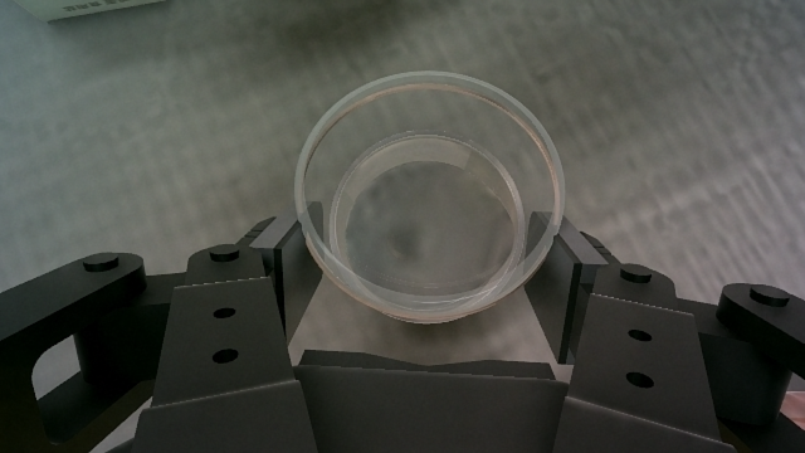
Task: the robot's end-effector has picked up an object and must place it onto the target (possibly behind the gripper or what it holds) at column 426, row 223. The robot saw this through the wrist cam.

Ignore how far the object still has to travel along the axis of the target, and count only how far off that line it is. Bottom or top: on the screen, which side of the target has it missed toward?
top
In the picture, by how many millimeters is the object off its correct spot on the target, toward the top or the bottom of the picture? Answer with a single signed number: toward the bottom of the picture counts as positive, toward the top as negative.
-3.8 mm
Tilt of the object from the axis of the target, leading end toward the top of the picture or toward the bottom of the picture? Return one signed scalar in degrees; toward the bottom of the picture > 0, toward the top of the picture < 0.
15
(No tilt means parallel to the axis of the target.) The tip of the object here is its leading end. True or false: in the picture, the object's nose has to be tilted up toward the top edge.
True
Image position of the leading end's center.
(427, 190)
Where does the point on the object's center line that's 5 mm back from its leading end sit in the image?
(428, 180)
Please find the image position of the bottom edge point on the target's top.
(426, 324)
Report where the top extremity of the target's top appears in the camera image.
(425, 127)
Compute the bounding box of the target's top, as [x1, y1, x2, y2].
[328, 128, 525, 323]
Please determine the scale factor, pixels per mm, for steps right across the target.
3.3
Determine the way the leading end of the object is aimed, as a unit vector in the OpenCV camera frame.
[0.02, 0.40, 0.92]
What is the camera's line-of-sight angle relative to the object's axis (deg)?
28
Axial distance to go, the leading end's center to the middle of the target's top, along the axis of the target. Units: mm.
Hard to tell when looking along the axis: roughly 21 to 36 mm. A look from the side would help.
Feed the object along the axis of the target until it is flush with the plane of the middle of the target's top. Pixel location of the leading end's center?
(425, 210)
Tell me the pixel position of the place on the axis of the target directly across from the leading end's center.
(428, 206)
